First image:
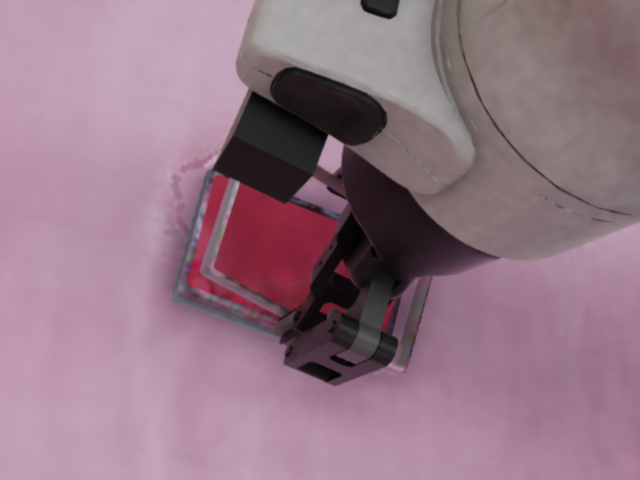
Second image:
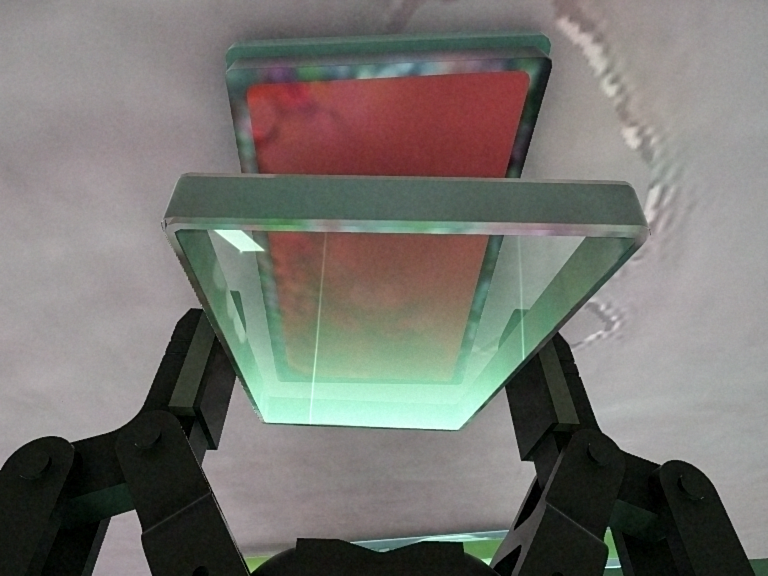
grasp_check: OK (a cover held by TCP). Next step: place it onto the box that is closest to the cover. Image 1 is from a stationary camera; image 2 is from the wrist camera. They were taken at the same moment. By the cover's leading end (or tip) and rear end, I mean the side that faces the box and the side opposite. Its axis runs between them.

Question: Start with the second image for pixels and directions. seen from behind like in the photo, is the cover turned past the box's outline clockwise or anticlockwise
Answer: clockwise
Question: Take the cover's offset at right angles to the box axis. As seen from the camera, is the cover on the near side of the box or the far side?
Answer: far
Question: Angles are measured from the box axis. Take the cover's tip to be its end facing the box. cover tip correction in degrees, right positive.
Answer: -2
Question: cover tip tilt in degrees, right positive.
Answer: 2
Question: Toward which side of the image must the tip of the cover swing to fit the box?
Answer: Left
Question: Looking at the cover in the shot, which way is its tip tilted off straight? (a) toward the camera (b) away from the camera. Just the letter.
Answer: a
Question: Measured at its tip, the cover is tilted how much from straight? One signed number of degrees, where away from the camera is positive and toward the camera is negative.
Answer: -16°
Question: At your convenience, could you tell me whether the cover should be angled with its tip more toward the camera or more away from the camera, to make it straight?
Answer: Away
